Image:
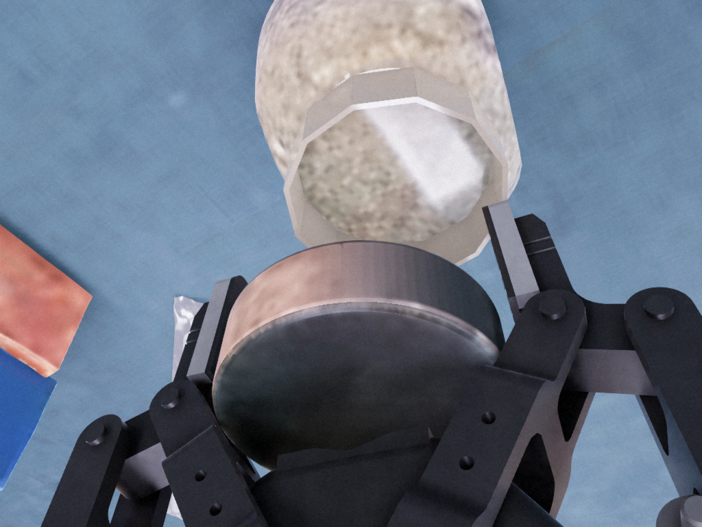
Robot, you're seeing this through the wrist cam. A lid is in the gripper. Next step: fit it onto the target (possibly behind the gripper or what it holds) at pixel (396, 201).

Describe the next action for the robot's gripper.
Shift the lid 9.0 mm to the right and 18.9 mm nearer to the camera. Then slide it straight on.
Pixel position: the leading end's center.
[363, 344]
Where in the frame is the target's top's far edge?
[396, 284]
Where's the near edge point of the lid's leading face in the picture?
[358, 236]
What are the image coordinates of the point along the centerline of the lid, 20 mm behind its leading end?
[363, 413]
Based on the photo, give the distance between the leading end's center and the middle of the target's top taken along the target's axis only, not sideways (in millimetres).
32.6 mm
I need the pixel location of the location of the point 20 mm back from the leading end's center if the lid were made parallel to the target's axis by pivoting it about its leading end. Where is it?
[362, 413]
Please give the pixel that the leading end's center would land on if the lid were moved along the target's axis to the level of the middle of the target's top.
[364, 258]
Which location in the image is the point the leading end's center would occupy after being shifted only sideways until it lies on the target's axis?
[401, 286]
